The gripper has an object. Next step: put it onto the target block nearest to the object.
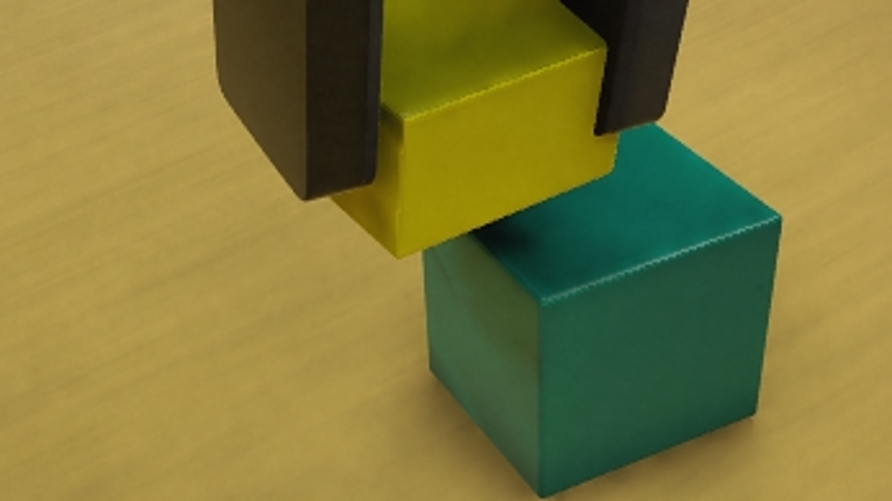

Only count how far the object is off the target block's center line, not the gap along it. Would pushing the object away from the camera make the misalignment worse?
No
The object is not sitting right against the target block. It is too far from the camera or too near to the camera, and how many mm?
Too near to the camera, by 10 mm.
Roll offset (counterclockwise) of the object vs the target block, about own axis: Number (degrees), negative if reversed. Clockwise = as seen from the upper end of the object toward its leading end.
+9
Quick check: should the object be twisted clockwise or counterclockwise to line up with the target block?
clockwise
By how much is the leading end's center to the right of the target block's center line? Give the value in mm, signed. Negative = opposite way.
-17
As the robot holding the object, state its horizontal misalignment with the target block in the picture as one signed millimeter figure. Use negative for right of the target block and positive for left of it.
+17 mm
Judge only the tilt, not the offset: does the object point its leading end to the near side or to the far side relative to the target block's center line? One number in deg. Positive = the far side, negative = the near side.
+3
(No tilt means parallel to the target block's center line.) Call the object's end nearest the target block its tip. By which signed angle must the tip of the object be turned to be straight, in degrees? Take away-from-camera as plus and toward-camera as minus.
-3°
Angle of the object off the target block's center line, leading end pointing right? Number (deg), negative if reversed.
-6
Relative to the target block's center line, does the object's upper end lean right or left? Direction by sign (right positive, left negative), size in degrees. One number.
+6
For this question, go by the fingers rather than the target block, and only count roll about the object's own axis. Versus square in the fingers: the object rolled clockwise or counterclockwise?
Counterclockwise
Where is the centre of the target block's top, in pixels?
x=593, y=196
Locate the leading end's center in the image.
x=427, y=150
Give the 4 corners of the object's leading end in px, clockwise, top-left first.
x=247, y=128, x=453, y=56, x=615, y=174, x=396, y=264
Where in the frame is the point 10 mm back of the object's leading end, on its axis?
x=433, y=59
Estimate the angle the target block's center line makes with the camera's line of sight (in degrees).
58
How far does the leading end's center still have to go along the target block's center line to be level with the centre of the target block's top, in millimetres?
12 mm
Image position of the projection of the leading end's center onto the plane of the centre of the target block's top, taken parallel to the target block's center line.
x=433, y=255
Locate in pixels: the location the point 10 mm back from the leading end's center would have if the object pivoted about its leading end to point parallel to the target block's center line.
x=422, y=56
